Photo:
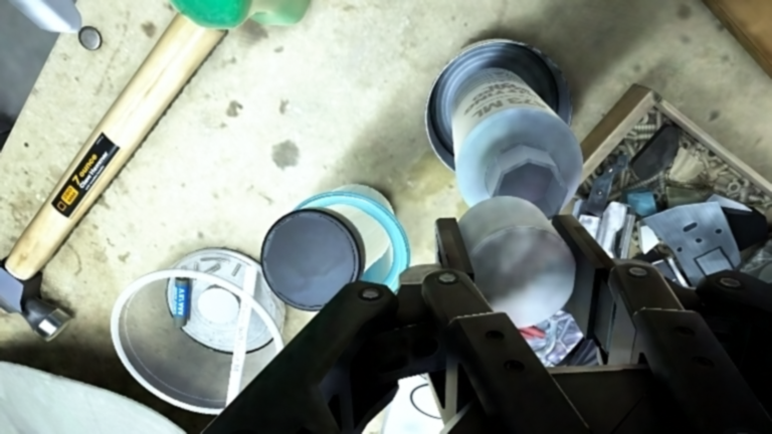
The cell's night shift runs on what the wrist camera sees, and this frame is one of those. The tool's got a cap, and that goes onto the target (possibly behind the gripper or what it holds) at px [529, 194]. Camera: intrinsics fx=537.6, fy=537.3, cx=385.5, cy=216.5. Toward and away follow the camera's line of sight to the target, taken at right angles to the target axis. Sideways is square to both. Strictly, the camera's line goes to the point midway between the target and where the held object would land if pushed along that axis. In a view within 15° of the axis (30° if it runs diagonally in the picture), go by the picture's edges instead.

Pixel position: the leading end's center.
(500, 242)
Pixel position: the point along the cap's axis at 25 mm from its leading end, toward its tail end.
(519, 279)
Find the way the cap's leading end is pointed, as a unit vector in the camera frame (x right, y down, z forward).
[0.00, -0.37, 0.93]
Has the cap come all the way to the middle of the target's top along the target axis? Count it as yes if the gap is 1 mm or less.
No
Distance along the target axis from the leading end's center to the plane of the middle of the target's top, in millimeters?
27 mm
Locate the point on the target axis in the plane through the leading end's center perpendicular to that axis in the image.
(542, 222)
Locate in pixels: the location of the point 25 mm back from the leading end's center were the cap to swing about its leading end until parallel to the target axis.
(509, 280)
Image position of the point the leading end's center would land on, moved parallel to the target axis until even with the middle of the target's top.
(493, 212)
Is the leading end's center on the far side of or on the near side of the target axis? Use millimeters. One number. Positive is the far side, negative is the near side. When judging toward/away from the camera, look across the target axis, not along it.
+2
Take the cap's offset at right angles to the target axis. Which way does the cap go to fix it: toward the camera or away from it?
Toward the camera, 2 mm.
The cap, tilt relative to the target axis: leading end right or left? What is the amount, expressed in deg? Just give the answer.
Left, 5°
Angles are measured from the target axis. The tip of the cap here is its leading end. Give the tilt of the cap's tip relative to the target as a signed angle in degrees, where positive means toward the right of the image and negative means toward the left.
-5°
